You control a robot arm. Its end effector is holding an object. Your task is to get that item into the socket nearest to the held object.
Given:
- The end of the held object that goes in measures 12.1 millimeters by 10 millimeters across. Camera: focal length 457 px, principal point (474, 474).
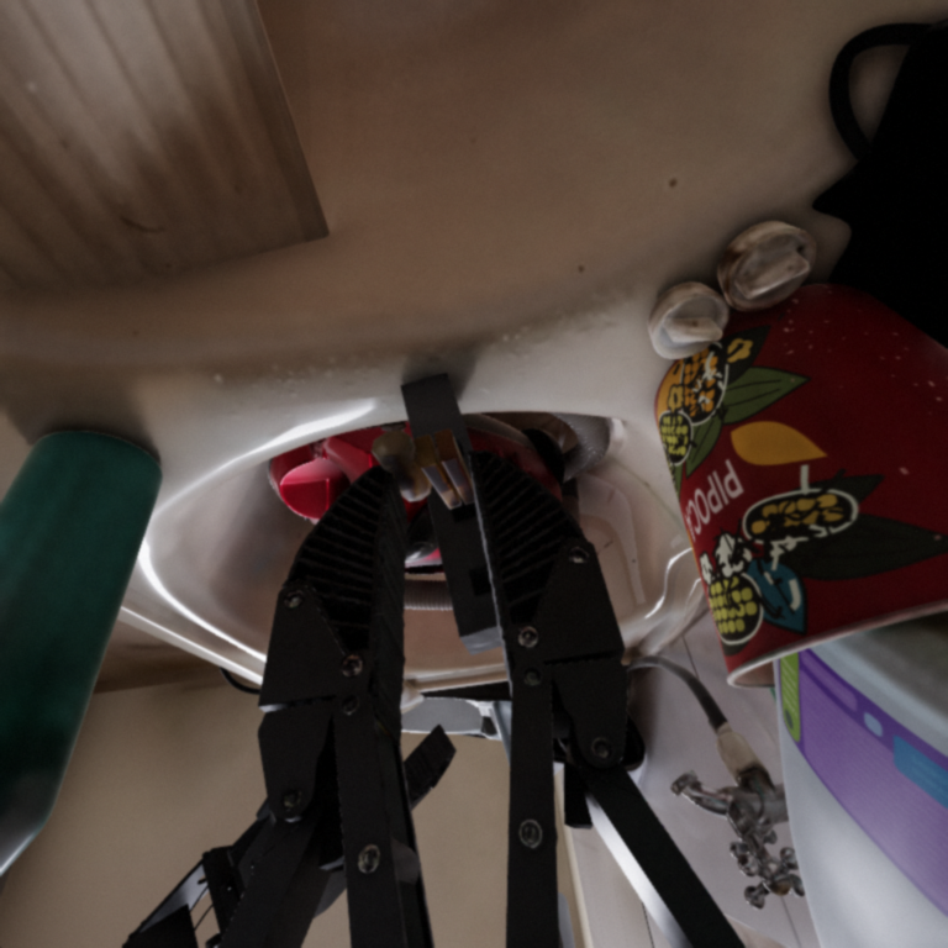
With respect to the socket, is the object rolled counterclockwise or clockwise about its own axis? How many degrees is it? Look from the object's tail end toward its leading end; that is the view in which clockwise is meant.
clockwise, 2 degrees

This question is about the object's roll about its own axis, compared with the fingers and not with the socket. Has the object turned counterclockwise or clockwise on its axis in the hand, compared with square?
counterclockwise

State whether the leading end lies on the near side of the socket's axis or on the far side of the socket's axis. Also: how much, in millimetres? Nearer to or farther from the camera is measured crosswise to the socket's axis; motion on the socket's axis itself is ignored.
near side, 2.1 mm

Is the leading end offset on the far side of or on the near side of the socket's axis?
near side

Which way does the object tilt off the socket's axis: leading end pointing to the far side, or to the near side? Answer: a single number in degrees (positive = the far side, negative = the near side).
17

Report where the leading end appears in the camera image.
(460, 494)

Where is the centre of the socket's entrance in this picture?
(465, 507)

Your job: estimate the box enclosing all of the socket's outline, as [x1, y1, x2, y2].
[448, 493, 483, 523]

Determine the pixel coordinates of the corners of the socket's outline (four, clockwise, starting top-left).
(448, 502), (477, 493), (483, 513), (454, 523)

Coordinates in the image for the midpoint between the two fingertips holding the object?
(436, 485)

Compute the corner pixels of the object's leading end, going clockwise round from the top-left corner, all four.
(443, 487), (471, 479), (477, 501), (449, 510)

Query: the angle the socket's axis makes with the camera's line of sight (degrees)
33 degrees

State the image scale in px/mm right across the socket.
2.3

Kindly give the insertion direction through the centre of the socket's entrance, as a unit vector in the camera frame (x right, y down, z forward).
[0.16, 0.57, 0.80]

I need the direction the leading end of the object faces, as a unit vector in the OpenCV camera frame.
[0.11, 0.31, 0.94]

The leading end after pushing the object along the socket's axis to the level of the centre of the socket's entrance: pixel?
(466, 511)
